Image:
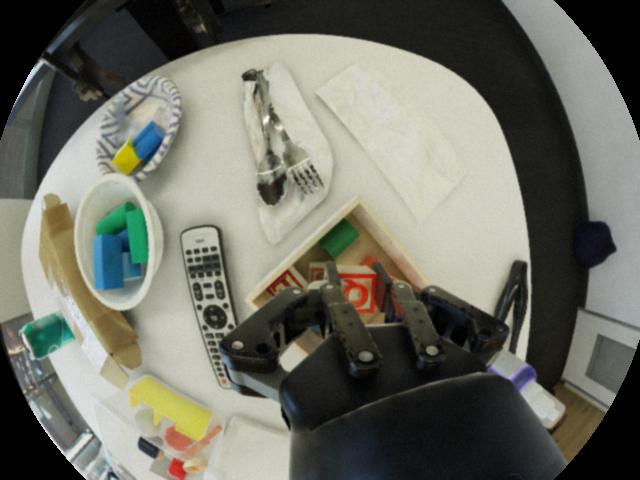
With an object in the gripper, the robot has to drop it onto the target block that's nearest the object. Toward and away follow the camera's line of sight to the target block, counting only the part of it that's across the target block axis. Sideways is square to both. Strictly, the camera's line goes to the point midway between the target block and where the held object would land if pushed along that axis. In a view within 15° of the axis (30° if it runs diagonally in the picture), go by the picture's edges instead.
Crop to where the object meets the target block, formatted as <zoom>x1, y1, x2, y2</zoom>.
<zoom>290, 210, 390, 310</zoom>
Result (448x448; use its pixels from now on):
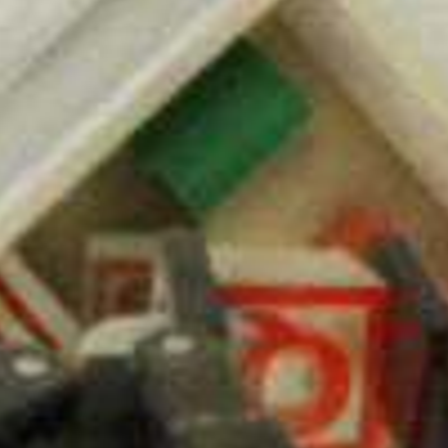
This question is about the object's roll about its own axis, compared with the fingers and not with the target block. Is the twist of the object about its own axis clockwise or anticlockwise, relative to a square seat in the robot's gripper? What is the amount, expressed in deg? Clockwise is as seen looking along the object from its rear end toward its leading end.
0°
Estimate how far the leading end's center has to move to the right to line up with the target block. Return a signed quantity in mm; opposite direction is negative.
-18.3
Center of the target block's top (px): (157, 325)
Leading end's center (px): (260, 328)
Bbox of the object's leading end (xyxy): [175, 245, 346, 407]
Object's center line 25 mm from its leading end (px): (287, 368)
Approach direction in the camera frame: [-0.05, -0.07, 1.00]
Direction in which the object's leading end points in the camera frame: [-0.05, -0.07, 1.00]
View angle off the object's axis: 18°
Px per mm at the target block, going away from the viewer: 4.5
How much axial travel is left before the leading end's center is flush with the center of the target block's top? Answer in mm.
Hard to tell from this far: probably 25 to 48 mm. A closer look would help.
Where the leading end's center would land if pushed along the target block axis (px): (233, 287)
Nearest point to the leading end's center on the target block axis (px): (171, 373)
